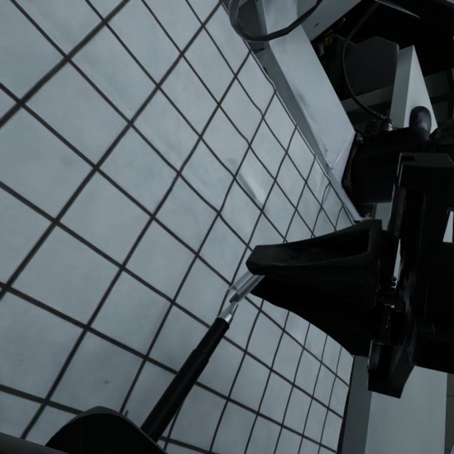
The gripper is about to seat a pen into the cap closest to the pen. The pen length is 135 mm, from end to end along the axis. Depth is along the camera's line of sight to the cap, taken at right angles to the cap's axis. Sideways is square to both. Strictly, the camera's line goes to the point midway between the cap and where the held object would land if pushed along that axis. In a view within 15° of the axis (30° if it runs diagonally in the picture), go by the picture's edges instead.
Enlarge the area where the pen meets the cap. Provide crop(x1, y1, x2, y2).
crop(180, 280, 280, 380)
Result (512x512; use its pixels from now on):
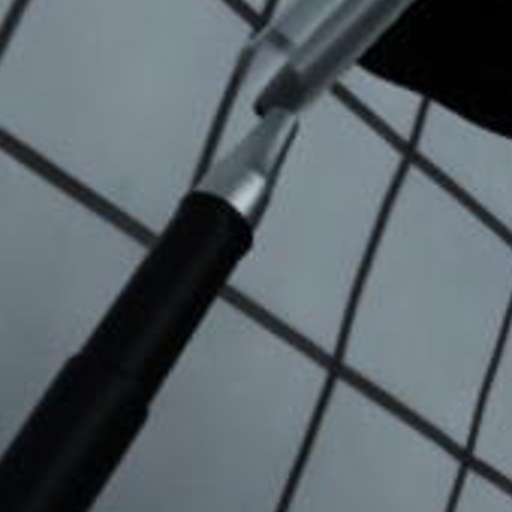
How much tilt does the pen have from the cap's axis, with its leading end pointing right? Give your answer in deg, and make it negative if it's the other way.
-9
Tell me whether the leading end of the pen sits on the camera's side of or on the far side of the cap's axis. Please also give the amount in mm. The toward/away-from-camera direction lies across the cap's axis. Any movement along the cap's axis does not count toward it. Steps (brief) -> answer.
Leading end at x=285, y=117, cap at x=271, y=83
Gap along the axis ≈ 1.0 mm
Pushed straight in, it lands at x=290, y=112
Its miss has a component of 6.3 px away from the camera
Scale that way ≈ 5.48 px/mm
Offset = 6.3 / 5.48 = 1.1 mm
Answer: 1.1 mm to the far side
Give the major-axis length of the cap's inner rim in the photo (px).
83
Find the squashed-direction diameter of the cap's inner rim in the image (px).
49
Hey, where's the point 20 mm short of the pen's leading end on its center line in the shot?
x=194, y=255
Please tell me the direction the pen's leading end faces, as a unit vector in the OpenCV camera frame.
[0.47, -0.52, 0.71]
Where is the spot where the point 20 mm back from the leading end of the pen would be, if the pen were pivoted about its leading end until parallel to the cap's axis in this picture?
x=172, y=234
